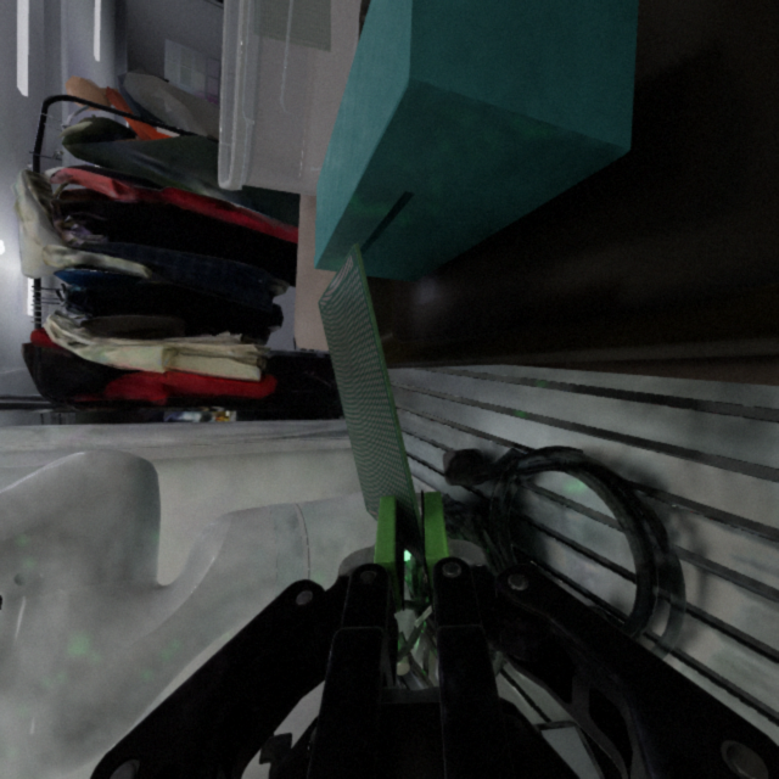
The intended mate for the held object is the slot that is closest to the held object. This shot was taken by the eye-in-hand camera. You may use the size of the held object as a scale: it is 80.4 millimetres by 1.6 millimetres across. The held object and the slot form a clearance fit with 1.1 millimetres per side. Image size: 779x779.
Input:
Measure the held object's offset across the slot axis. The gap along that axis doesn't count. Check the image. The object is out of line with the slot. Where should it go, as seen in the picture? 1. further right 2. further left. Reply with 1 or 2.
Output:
1

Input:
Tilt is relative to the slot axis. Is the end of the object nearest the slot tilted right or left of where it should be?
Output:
left

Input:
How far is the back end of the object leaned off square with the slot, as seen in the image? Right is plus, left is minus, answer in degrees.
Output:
15°
